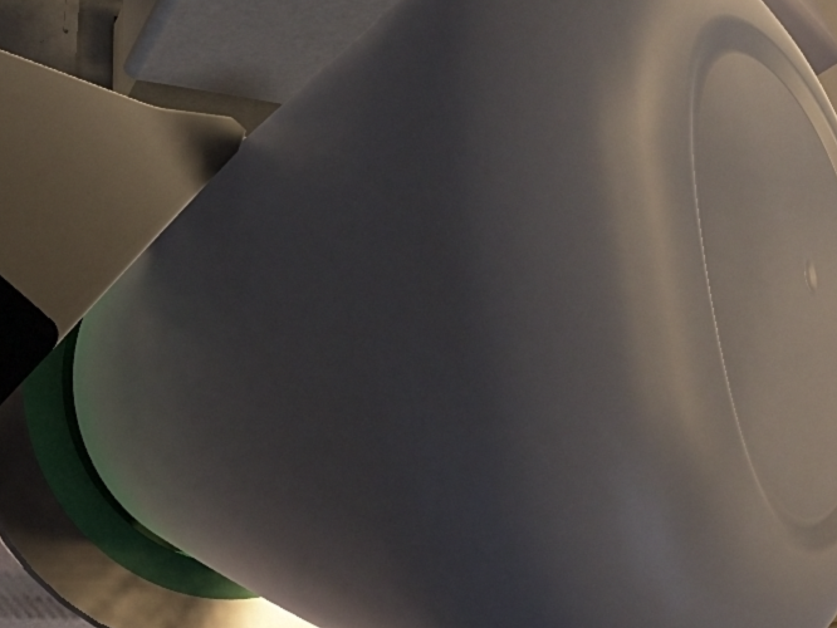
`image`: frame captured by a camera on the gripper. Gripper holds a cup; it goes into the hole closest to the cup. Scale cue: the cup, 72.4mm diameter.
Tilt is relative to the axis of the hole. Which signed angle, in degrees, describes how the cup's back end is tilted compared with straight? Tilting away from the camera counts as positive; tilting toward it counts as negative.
-5°
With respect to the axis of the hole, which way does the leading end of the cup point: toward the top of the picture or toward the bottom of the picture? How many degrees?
up, 6 degrees
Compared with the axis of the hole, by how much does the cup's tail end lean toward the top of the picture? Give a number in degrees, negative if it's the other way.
-6
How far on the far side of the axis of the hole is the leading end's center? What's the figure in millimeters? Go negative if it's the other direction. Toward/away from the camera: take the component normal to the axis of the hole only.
-1
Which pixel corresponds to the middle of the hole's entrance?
[241, 384]
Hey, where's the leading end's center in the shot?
[258, 379]
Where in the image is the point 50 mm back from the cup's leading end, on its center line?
[409, 360]
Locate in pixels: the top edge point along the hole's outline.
[181, 221]
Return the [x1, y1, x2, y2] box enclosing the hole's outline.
[63, 217, 387, 563]
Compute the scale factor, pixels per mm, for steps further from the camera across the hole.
4.3
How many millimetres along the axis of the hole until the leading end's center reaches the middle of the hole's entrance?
9 mm
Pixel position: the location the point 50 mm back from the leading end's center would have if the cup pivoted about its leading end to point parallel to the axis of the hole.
[422, 314]
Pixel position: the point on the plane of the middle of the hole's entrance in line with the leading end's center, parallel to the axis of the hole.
[238, 386]
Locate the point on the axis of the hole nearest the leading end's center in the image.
[261, 377]
